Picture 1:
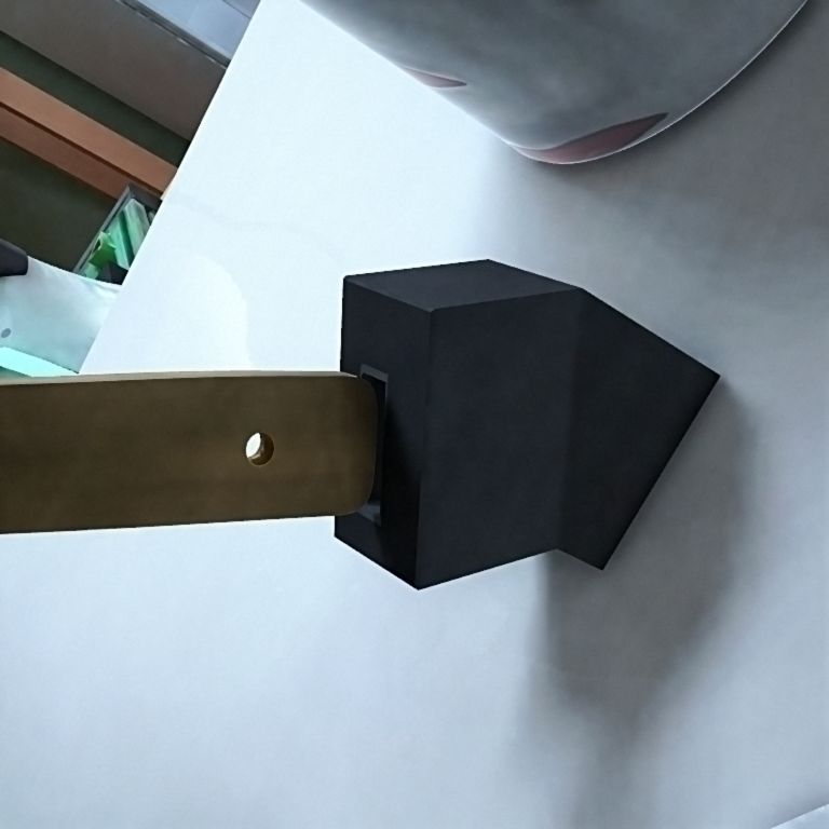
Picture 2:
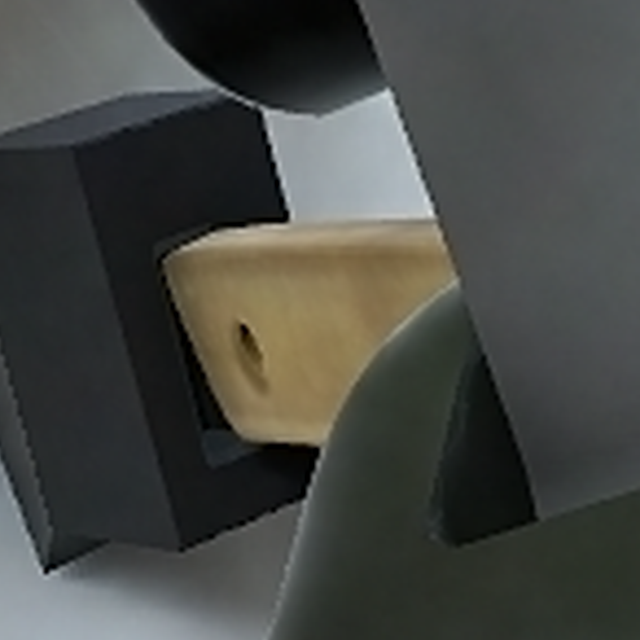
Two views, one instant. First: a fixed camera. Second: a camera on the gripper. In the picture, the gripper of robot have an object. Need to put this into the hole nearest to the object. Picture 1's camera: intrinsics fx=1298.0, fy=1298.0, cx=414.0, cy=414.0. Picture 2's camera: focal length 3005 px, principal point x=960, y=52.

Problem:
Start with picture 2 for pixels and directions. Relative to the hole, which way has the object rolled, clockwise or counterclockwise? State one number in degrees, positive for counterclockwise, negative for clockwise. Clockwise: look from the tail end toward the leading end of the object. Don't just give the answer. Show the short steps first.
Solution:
Across its leading end, its midline runs from x=180, y=258 to x=251, y=416
Matched to the hole, that would run from x=190, y=254 to x=241, y=420
So it's rolled about 7° counterclockwise
Answer: +7

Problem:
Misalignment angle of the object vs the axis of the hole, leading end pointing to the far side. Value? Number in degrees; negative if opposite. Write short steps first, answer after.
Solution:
Leading end at x=216, y=337
50 mm back along its center line: x=361, y=338
If it were straight, that would be at x=441, y=351
The difference has a component of 76.2 px to the near side
At about 7.88 px/mm, that's 76.2 / 7.88 = 9.7 mm
Its tail end leans asin(9.7 / 50) = 11° that way, so its leading end points to the far side
Answer: +11
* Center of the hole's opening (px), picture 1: x=370, y=444
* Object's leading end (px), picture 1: x=367, y=441
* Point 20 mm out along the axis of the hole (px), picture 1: x=275, y=464
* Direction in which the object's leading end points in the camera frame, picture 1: [0.88, -0.02, 0.48]
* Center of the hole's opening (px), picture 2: x=209, y=346
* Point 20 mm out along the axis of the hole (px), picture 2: x=293, y=351
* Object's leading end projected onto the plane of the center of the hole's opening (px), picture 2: x=212, y=337
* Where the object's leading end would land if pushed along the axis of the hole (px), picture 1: x=372, y=440
